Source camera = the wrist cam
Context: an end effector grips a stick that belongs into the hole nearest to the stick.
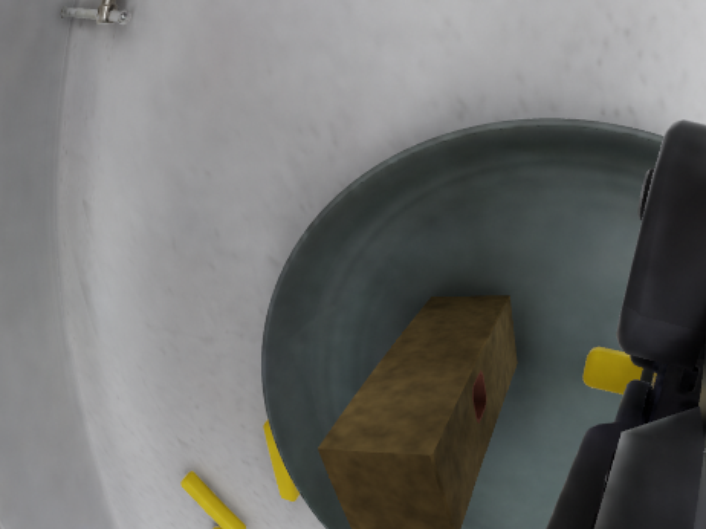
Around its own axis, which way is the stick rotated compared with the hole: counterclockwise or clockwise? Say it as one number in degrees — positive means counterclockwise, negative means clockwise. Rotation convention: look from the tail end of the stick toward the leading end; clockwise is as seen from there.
-19
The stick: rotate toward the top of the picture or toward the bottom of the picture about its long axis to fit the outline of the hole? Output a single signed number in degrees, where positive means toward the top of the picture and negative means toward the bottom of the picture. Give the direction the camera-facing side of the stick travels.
-19
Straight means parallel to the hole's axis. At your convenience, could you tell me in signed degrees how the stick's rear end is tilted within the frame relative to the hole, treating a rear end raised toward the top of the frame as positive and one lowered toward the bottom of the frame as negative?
-13°
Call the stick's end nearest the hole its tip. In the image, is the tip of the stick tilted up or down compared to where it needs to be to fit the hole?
up
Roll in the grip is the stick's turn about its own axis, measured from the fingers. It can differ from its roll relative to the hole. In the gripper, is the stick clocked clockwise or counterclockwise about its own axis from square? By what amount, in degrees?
Clockwise, 11 deg
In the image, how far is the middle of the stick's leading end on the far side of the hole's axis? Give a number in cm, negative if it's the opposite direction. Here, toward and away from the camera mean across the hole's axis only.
-0.37
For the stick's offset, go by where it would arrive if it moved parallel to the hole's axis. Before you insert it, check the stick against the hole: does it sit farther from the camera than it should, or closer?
Closer
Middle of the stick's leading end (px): x=585, y=364
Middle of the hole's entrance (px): x=479, y=396
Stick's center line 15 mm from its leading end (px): x=636, y=376
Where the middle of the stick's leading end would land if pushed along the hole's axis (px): x=476, y=364
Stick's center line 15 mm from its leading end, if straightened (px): x=638, y=364
